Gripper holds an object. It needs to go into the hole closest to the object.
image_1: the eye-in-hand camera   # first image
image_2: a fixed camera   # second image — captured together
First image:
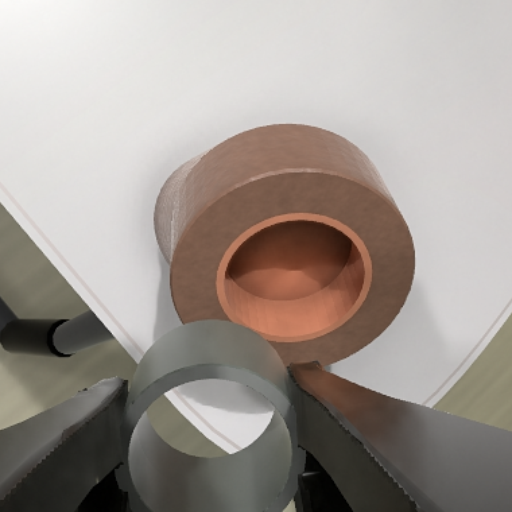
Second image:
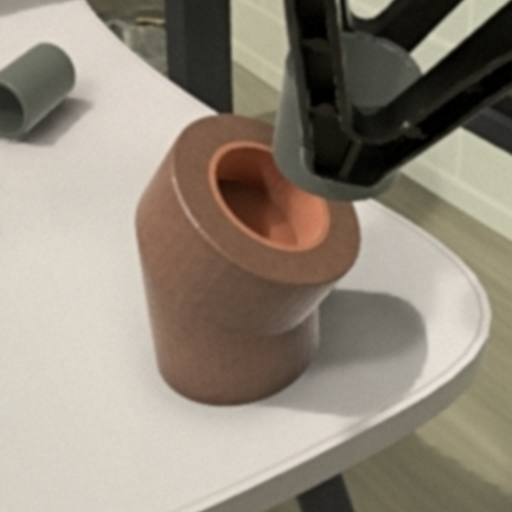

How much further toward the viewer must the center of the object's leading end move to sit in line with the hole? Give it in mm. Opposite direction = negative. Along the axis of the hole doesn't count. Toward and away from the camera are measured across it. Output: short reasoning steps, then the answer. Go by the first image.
The first image: leading end at (211, 395), hole at (295, 281)
The second image: leading end at (336, 156), hole at (270, 194)
Let g be the gap along the axis, d the offset away from the first image's camera, and s the offset to the right in the first image
s ≈ -18.1 mm
In the first image it looks 15.1 mm out along the axis: 0.59 g + 0.8 d + 0.09 s = 15.1
In the second image it looks 5.7 mm across the axis (right is positive): 0.89 d - 0.46 s = 5.7
Solving: g = 32.4 mm, d = -3.0 mm
Answer: -3.0
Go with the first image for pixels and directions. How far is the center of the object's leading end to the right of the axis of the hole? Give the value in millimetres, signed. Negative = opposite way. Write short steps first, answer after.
Leading end at (211, 395), hole at (295, 281)
Gap along the axis ≈ 32.3 mm
Pushed straight in, it lands at (206, 282)
Its miss has a component of 88.0 px to the left
Scale that way ≈ 4.85 px/mm
Offset = 88.0 / 4.85 = 18.1 mm
Answer: -18.1
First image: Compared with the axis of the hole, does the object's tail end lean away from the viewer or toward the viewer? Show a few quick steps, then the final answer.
Leading end at (211, 395)
20 mm back along its center line: (211, 450)
If it were straight, that would be at (215, 496)
The difference has a component of 37.2 px toward the viewer
At about 4.86 px/mm, that's 37.2 / 4.86 = 7.7 mm
Its tail end leans asin(7.7 / 20) = 23° that way, so its leading end points away from the viewer
Answer: toward
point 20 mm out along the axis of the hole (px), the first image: (309, 343)
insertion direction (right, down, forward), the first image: [-0.12, -0.53, 0.84]
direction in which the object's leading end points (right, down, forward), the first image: [-0.10, -0.16, 0.98]
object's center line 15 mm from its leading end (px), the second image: (349, 97)
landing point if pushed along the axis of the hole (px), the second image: (261, 249)
